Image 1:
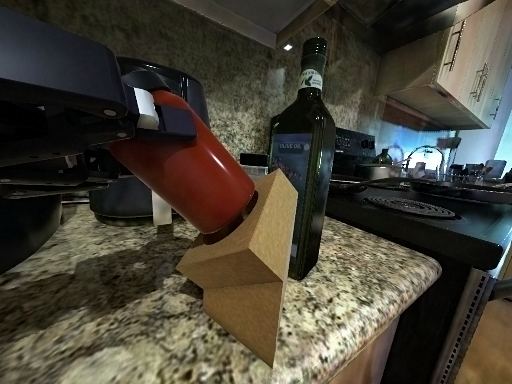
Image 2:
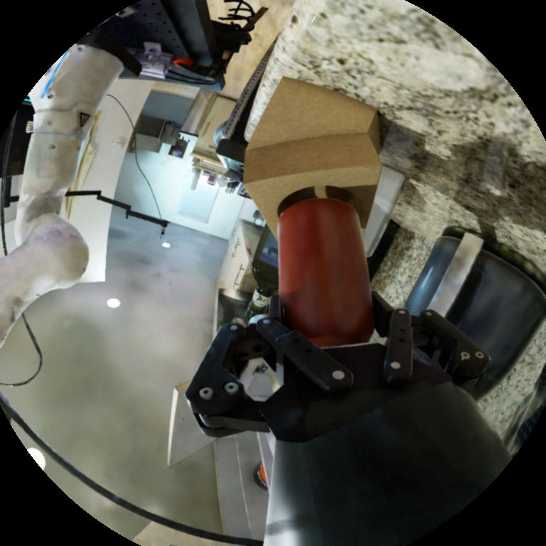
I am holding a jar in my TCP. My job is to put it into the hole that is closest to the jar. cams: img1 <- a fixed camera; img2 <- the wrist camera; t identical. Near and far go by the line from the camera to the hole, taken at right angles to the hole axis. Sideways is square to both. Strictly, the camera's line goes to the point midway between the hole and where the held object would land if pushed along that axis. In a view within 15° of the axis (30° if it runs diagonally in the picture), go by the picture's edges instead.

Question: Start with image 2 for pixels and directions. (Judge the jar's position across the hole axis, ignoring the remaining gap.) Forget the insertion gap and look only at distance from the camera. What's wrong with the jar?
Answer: Too far from the camera.
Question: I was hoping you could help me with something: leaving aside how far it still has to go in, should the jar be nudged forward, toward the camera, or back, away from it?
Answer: forward
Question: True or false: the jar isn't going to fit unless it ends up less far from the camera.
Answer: True
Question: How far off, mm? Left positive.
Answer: 2 mm
